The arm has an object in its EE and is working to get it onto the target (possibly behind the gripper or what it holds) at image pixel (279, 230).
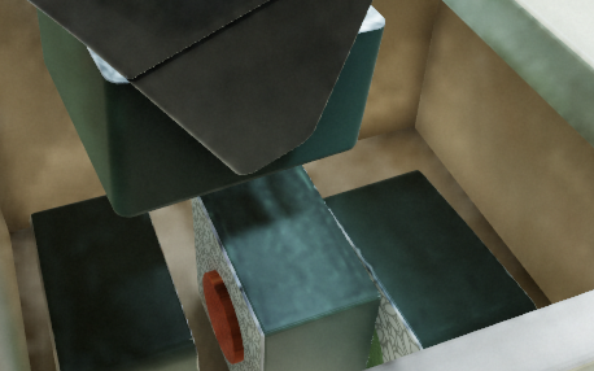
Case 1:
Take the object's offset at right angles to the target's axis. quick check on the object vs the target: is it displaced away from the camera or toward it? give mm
away from the camera, 2.9 mm
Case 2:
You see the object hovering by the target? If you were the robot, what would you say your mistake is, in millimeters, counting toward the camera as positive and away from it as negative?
-2.9 mm
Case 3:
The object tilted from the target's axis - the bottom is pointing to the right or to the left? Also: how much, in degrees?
Left, 5 degrees
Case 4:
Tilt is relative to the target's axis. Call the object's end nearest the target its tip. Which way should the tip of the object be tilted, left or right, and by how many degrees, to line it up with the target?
Right, 5 degrees
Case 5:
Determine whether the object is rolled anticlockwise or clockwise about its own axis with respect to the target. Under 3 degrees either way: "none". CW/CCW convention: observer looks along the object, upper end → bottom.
Anticlockwise
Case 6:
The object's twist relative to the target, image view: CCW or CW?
CCW
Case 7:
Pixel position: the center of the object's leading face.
(192, 107)
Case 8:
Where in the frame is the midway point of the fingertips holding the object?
(219, 64)
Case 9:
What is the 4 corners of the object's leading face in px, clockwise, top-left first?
(42, 63), (249, 22), (357, 156), (115, 226)
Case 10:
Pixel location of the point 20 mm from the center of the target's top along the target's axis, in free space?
(282, 147)
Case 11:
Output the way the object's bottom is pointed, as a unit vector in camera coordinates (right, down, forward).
[-0.08, 0.74, 0.67]
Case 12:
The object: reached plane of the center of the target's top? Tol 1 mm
No
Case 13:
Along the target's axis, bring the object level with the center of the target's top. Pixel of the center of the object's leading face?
(201, 219)
